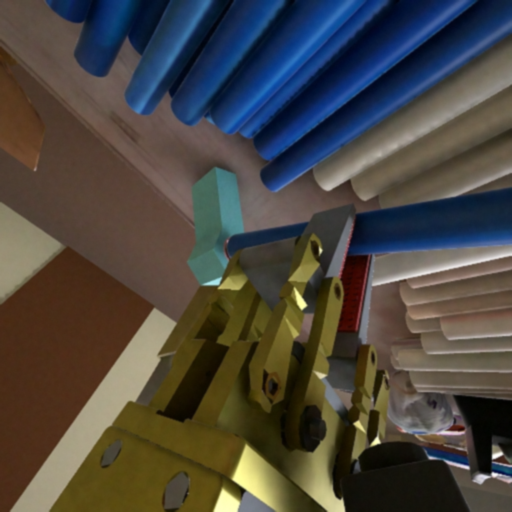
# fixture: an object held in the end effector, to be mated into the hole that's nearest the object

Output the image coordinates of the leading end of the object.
(237, 248)
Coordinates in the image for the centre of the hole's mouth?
(236, 251)
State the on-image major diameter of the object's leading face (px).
29 px
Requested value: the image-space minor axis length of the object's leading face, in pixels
21 px
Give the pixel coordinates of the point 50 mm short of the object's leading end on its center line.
(286, 242)
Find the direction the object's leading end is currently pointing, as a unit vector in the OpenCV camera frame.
[-0.72, 0.06, 0.69]
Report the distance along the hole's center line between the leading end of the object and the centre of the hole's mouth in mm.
10 mm
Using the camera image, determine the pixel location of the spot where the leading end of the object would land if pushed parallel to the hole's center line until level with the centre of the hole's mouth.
(229, 252)
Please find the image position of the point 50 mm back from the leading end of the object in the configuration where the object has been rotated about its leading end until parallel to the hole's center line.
(283, 226)
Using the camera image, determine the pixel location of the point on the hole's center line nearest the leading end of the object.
(243, 247)
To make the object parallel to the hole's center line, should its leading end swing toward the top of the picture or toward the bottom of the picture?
down
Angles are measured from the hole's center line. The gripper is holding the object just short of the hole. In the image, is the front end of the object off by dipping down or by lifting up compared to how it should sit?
up
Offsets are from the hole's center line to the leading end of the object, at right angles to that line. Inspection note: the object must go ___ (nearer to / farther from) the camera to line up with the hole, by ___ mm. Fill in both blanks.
Farther from, 7 mm
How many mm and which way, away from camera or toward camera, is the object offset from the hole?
7 mm toward the camera.
